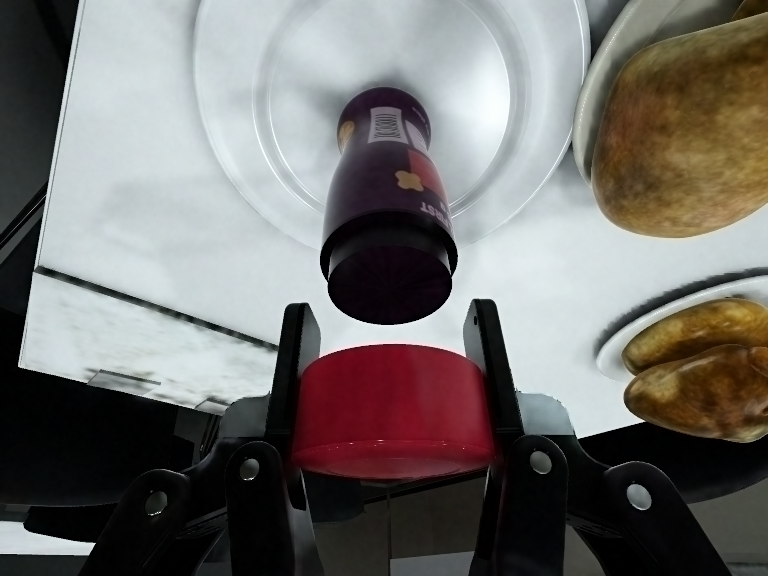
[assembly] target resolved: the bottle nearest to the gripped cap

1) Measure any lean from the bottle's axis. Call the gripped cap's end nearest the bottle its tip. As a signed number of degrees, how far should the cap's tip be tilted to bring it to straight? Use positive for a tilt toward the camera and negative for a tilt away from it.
-5°

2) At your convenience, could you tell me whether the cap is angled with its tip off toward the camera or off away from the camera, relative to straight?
Toward
